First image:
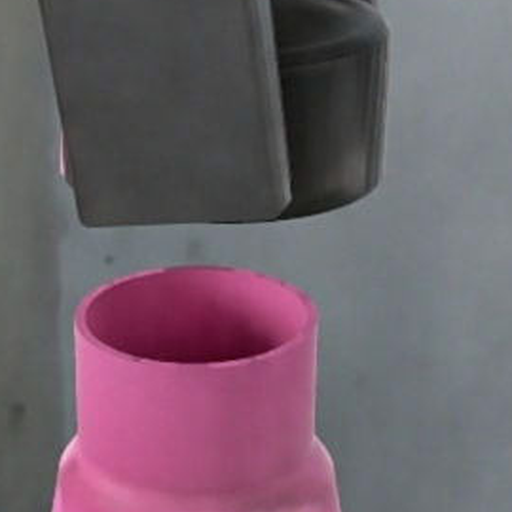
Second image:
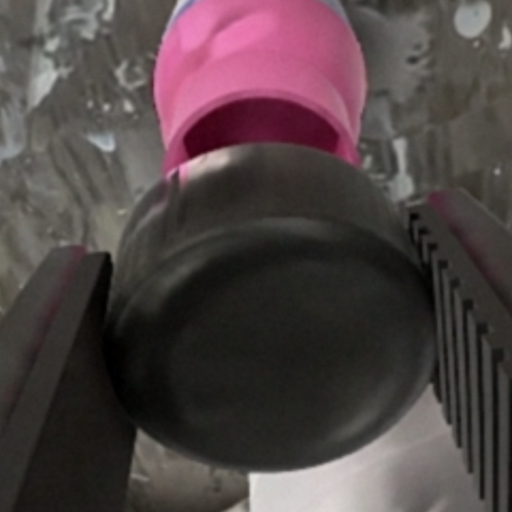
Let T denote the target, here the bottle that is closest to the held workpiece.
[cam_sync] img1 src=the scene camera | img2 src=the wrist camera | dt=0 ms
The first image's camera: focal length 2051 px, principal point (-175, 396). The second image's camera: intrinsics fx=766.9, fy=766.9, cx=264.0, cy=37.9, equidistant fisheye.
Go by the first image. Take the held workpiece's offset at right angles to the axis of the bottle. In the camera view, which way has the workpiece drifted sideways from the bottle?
To the right

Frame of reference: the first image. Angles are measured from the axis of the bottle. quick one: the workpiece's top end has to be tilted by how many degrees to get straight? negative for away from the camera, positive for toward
+2.8°

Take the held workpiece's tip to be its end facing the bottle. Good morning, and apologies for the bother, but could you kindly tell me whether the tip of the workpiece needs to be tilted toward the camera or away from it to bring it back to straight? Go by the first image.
Away

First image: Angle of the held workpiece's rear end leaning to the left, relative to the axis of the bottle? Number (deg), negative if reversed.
-1.4

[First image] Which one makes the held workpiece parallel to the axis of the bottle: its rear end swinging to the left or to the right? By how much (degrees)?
1.4 deg left

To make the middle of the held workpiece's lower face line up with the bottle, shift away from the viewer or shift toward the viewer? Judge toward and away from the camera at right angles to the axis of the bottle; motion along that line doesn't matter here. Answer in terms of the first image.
away

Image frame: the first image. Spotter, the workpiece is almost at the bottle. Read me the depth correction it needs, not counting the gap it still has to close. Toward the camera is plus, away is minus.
-1 mm
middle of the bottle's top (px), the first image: (194, 314)
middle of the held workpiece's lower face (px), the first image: (220, 169)
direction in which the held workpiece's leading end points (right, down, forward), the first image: [0.05, 0.91, 0.42]
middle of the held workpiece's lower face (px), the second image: (263, 274)
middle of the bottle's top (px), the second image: (261, 182)
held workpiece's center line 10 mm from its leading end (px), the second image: (269, 325)
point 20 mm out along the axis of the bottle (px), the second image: (263, 259)
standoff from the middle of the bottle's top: 19 mm
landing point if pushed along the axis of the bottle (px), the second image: (262, 201)
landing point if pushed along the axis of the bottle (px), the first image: (219, 318)

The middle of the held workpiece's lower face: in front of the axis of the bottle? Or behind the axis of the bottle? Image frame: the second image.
behind

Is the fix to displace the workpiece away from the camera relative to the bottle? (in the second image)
No
